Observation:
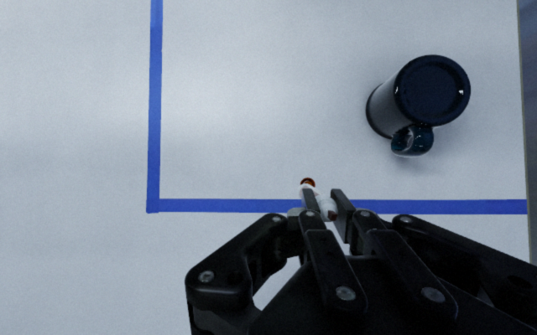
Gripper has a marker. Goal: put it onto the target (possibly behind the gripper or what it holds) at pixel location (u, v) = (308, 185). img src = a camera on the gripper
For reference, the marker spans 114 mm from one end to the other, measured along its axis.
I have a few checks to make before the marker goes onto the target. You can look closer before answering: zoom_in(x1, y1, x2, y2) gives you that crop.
zoom_in(270, 130, 370, 230)
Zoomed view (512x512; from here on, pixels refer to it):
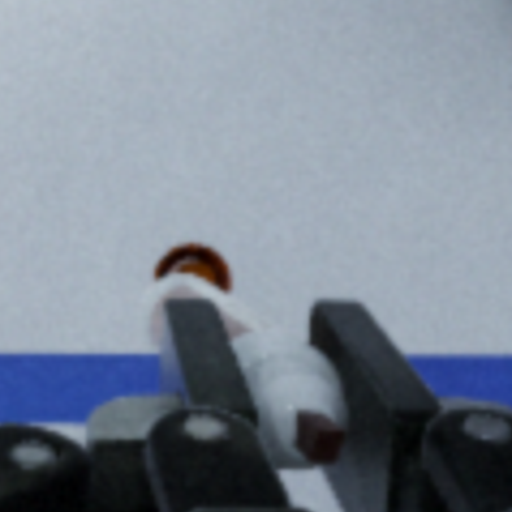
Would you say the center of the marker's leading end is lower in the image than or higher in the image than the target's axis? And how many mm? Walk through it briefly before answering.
Leading end at (181, 315), target at (195, 282)
Gap along the axis ≈ 29.5 mm
Pushed straight on, it lands at (169, 306)
Its miss has a component of 23.7 px toward the bottom of the picture
Scale that way ≈ 4.29 px/mm
Offset = 23.7 / 4.29 = 5.5 mm
Answer: Lower, 5.5 mm
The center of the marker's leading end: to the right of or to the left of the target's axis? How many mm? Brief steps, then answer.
Leading end at (181, 315), target at (195, 282)
Gap along the axis ≈ 29.5 mm
Pushed straight on, it lands at (169, 306)
Its miss has a component of 26.0 px to the left
Scale that way ≈ 4.36 px/mm
Offset = 26.0 / 4.36 = 6.0 mm
Answer: Left, 6.0 mm
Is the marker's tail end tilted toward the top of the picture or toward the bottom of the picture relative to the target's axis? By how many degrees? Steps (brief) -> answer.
Leading end at (181, 315)
50 mm back along its center line: (225, 354)
If it were straight, that would be at (209, 335)
The difference has a component of 19.1 px toward the bottom of the picture
At about 6.07 px/mm, that's 19.1 / 6.07 = 3.1 mm
Its tail end leans asin(3.1 / 50) = 4° that way, so its leading end points toward the top of the picture
Answer: Down, 4 degrees
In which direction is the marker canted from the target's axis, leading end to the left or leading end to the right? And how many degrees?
Left, 3 degrees
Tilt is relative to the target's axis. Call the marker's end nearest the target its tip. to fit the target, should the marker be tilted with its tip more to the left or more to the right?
right
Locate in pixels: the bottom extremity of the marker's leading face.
(180, 356)
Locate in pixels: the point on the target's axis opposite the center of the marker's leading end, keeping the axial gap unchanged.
(210, 288)
